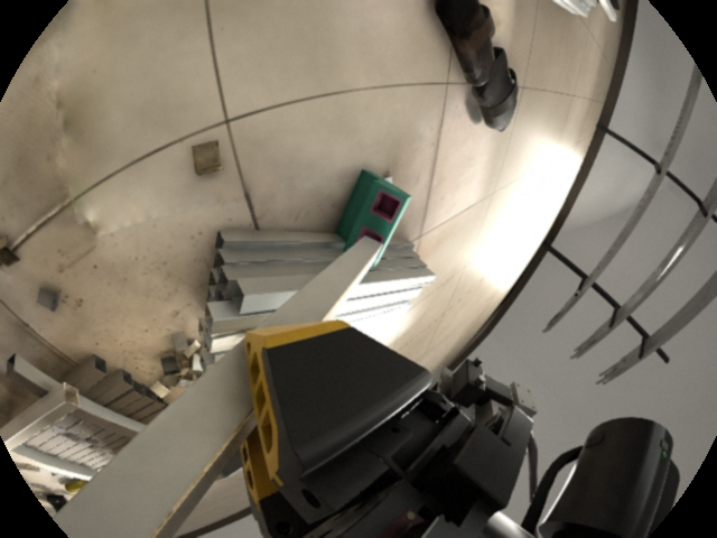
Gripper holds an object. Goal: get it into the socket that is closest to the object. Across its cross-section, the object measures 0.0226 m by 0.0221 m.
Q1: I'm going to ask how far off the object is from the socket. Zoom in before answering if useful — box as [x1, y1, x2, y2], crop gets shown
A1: [320, 200, 440, 320]
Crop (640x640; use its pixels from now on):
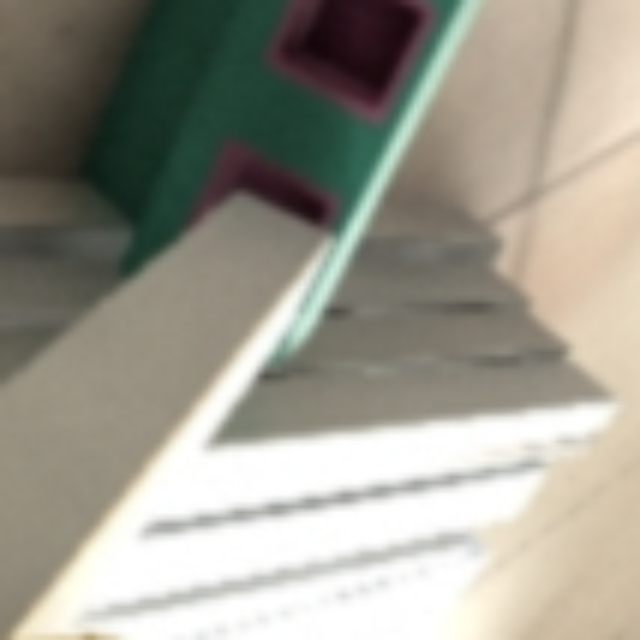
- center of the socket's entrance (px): [258, 223]
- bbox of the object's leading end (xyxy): [197, 188, 334, 325]
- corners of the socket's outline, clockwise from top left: [233, 151], [329, 205], [283, 294], [191, 241]
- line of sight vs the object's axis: 18°
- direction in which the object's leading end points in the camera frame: [0.25, -0.31, 0.92]
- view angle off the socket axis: 24°
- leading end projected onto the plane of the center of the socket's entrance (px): [281, 244]
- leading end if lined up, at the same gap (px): [242, 235]
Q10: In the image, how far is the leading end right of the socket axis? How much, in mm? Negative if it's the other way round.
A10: 5.2
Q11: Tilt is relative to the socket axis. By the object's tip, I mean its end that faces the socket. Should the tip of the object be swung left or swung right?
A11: It should be swung right.
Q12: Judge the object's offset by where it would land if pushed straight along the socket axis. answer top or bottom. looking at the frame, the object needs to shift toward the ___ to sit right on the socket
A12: top
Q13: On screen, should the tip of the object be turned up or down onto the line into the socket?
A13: up
